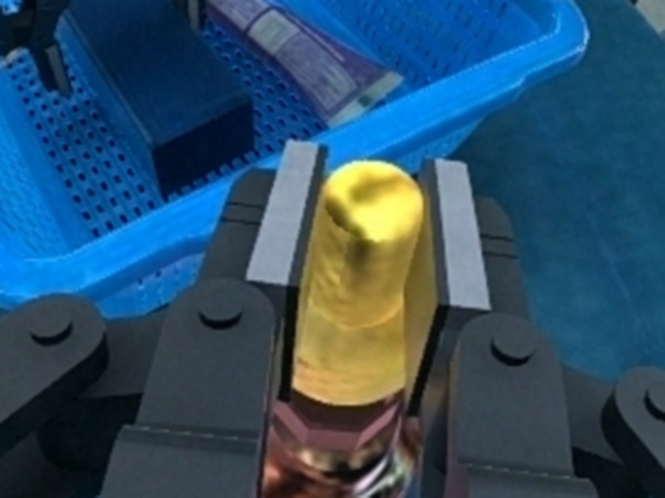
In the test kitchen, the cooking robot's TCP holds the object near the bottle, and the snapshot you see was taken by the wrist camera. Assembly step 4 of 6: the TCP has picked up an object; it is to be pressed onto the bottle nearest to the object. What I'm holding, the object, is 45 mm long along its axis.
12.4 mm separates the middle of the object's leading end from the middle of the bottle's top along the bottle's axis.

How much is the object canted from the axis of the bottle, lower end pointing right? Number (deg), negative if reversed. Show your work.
Lower end at [345, 327]
30 mm back along its center line: [362, 250]
If it were straight, that would be at [361, 250]
The difference has a component of 1.3 px right
At about 5.91 px/mm, that's 1.3 / 5.91 = 0.2 mm
Its upper end leans asin(0.2 / 30) = 0° that way
Answer: 0
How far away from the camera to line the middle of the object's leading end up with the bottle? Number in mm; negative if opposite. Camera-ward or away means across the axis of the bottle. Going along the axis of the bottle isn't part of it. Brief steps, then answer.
Lower end at [345, 327], bottle at [338, 371]
Gap along the axis ≈ 12.4 mm
Pushed straight on, it lands at [340, 351]
Its miss has a component of 20.3 px away from the camera
Scale that way ≈ 4.13 px/mm
Offset = 20.3 / 4.13 = 4.9 mm
Answer: -4.9
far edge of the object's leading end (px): [360, 256]
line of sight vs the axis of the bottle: 23°
